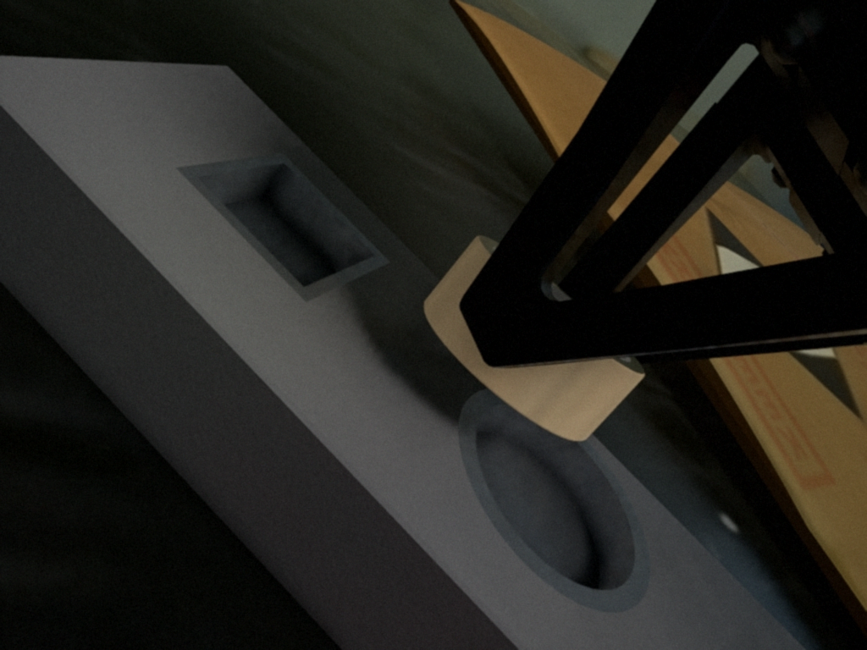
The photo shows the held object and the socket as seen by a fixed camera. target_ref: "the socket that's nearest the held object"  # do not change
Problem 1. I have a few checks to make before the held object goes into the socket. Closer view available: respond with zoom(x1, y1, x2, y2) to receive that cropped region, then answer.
zoom(200, 80, 720, 600)
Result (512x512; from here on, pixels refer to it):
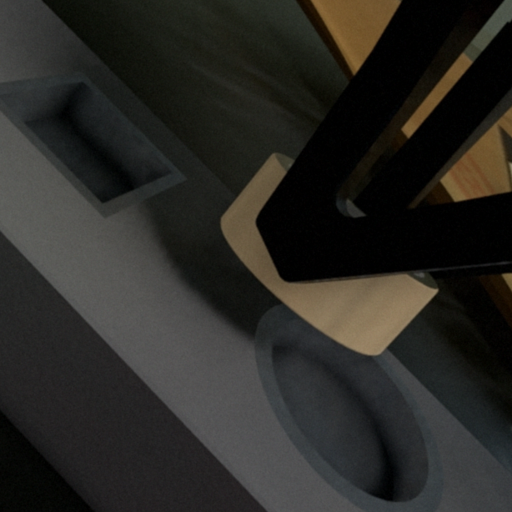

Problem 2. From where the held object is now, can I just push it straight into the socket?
Not yet. Swing the held object's back end 7° toward the bottom of the picture and 13° toward the viewer, pivoting on its leading end. Move the held object 25.1 mm toward the bottom of the picture and 1.8 mm away from the viewer. Then slide it straight in.
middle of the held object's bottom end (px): (301, 282)
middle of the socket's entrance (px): (352, 403)
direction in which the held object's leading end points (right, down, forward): [-0.61, 0.75, 0.24]
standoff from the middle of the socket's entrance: 10.3 mm
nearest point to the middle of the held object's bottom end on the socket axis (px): (387, 375)
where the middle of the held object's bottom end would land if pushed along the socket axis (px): (269, 312)
